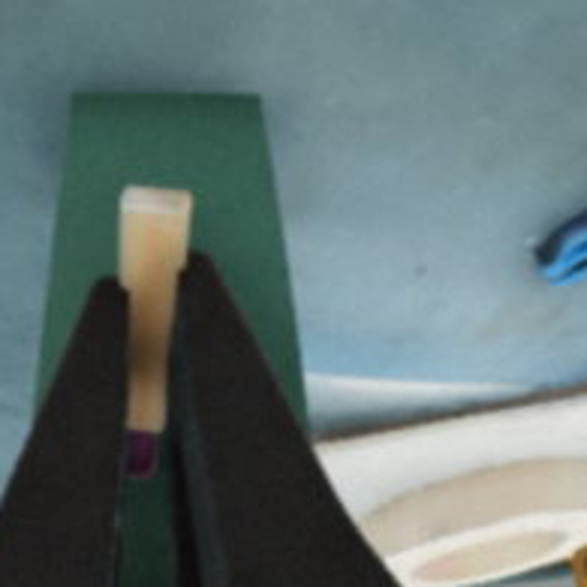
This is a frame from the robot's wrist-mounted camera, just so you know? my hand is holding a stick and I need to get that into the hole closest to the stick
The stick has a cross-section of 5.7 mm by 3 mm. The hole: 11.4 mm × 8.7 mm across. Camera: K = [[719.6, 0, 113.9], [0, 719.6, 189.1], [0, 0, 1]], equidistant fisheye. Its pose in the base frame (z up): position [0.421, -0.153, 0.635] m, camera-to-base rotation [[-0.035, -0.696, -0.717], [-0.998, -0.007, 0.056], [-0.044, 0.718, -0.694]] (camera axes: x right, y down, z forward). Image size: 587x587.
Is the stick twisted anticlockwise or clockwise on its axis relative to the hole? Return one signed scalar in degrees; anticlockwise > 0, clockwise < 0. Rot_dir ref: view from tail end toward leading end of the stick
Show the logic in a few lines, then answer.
Across its leading end, its midline runs from (120, 419) to (163, 424)
Matched to the hole, that would run from (120, 421) to (164, 422)
So it's rolled about 6° clockwise
Answer: -6

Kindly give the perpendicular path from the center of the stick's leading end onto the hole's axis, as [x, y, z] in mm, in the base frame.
[0.0, 4.2, -0.3]

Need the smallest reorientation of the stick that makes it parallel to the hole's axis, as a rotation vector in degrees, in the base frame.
[0, 2, 1]

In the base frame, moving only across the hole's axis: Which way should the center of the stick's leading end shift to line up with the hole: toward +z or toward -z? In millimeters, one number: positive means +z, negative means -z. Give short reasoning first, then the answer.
Move to the right ≈ -4.2 mm, along [-0.01, -1.00, -0.06]
Move further from the camera ≈ 0.5 mm, along [0.00, 0.06, -1.00]
z: -4.2 × -0.06 + 0.5 × -1.0 = -0.2 mm
Answer: -0.2

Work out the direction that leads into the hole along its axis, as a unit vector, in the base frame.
[-1.00, 0.01, 0.00]

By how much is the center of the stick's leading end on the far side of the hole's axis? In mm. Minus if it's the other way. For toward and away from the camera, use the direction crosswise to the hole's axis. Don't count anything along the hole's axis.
-0.5

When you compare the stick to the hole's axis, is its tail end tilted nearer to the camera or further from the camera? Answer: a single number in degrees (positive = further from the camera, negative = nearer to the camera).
-2

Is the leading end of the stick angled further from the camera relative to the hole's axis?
yes

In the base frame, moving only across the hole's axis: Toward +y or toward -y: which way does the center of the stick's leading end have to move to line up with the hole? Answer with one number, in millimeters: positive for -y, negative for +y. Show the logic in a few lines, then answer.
Move to the right ≈ -4.2 mm, along [-0.01, -1.00, -0.06]
Move further from the camera ≈ 0.5 mm, along [0.00, 0.06, -1.00]
y: -4.2 × -1.0 + 0.5 × 0.06 = 4.2 mm
Answer: -4.2

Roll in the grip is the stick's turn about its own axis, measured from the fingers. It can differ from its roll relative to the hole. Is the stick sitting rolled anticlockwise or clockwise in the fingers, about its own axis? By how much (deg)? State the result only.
clockwise, 6 degrees

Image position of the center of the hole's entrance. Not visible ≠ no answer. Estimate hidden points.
(112, 445)

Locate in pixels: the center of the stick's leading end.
(142, 422)

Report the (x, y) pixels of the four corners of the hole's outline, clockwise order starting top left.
(73, 417), (152, 418), (152, 474), (69, 472)

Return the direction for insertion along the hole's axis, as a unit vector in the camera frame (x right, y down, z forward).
[0.03, 0.70, 0.72]

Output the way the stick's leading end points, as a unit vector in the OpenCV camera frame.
[0.00, 0.67, 0.74]

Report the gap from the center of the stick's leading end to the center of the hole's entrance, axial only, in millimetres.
8.6 mm

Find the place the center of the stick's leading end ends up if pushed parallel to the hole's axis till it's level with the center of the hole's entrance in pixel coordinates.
(141, 447)
